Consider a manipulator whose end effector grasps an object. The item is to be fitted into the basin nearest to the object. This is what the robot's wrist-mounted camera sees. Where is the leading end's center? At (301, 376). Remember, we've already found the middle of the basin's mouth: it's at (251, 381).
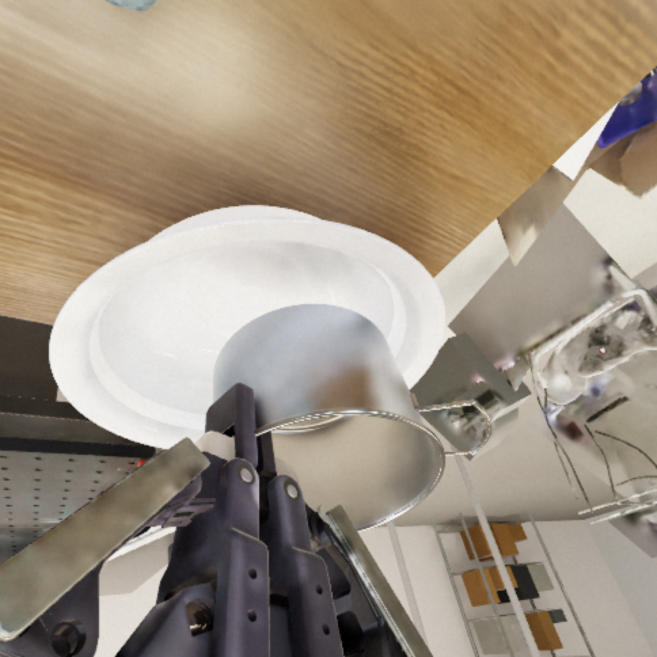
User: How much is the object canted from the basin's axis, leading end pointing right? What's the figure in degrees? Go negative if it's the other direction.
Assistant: 1

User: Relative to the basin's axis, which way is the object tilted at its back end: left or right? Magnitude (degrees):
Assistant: Left, 1°

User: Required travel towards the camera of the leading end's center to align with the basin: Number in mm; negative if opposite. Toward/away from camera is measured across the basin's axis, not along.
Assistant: -19.6

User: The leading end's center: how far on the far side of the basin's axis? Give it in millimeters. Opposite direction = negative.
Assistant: -19.6

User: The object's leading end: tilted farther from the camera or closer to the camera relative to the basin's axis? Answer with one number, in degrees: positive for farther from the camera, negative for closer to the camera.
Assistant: 13

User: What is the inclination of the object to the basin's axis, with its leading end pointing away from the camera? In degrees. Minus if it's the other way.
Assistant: 13
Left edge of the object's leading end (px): (215, 389)
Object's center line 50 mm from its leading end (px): (317, 456)
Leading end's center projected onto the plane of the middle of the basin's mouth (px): (296, 353)
